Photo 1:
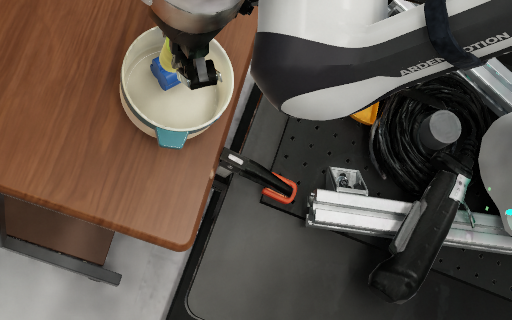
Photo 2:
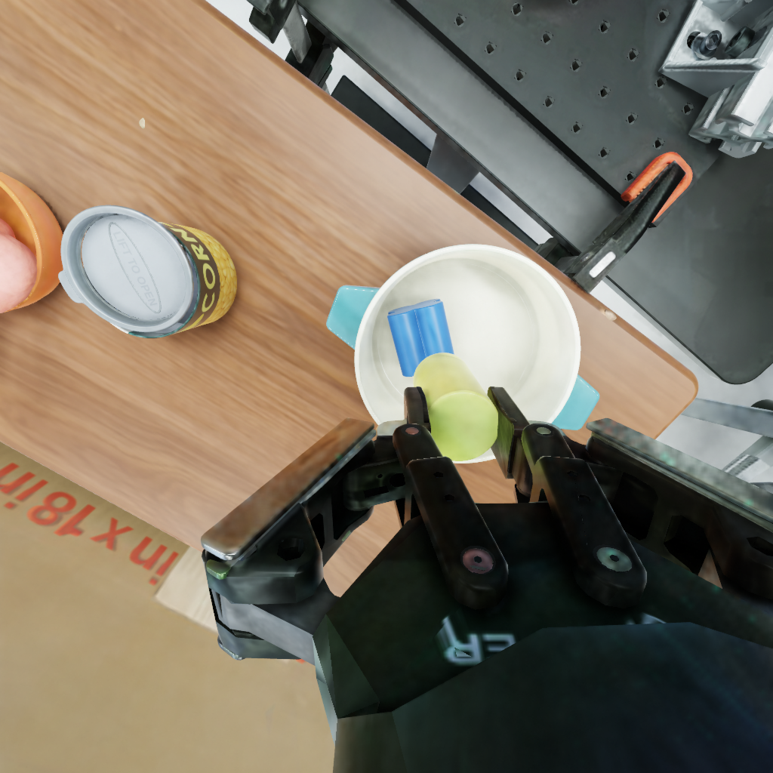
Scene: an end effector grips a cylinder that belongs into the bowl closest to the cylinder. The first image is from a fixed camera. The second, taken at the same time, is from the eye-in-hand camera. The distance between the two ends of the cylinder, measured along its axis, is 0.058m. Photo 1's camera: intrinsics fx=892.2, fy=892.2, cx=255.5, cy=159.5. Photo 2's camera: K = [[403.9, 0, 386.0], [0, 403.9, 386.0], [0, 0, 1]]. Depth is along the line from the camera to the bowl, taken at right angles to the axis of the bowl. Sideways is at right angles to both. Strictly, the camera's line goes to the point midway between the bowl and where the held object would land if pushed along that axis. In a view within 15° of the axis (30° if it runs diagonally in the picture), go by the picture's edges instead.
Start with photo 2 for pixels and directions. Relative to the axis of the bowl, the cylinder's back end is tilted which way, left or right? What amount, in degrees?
Right, 1°
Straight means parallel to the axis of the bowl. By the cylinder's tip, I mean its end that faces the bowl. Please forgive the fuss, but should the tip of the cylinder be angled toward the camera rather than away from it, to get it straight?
No
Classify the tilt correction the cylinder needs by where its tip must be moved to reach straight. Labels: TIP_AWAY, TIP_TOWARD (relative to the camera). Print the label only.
TIP_AWAY
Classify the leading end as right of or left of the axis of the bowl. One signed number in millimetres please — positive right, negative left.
-16
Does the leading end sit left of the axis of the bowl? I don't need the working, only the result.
Yes
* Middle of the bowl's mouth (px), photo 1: [178, 76]
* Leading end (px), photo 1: [173, 59]
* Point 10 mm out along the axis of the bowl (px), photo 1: [180, 73]
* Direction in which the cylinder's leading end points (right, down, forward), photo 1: [-0.22, 0.20, 0.96]
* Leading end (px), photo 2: [441, 380]
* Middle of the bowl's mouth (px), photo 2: [466, 363]
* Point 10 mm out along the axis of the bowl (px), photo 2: [469, 367]
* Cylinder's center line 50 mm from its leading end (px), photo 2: [457, 419]
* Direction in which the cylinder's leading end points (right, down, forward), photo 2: [0.00, -0.33, 0.94]
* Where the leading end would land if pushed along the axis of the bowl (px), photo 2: [438, 371]
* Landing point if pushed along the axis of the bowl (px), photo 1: [170, 64]
